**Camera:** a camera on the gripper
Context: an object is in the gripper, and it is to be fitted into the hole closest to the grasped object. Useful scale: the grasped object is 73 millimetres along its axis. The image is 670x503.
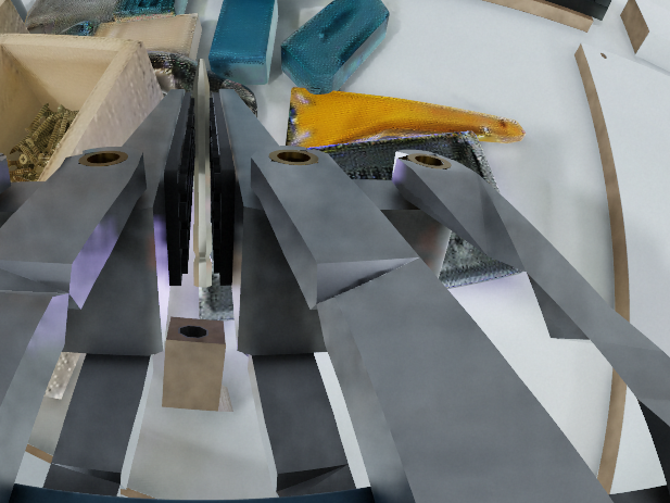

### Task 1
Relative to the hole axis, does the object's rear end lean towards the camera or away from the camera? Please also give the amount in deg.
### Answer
Towards, 1°

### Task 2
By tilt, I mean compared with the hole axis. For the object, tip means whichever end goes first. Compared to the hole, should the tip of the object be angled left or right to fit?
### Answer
Left.

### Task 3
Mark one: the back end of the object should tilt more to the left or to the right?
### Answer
right

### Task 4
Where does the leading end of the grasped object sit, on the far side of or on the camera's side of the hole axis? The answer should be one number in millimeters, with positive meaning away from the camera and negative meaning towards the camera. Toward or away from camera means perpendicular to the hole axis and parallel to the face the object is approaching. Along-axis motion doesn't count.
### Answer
-1.6

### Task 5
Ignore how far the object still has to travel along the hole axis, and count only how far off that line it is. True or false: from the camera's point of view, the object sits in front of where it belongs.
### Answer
True

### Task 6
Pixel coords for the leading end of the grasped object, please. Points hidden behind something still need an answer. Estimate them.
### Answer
(202, 284)

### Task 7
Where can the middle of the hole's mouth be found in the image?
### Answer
(193, 331)

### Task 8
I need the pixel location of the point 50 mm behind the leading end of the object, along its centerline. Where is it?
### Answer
(201, 131)

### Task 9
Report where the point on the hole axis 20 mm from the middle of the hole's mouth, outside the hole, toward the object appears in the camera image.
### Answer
(197, 277)

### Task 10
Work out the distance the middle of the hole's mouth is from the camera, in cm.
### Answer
15.2 cm

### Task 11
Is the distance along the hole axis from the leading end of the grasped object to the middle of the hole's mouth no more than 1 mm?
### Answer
No

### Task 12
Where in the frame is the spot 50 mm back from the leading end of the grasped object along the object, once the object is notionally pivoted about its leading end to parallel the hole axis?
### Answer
(216, 132)

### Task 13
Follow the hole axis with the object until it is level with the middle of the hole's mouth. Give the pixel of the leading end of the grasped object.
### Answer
(198, 333)
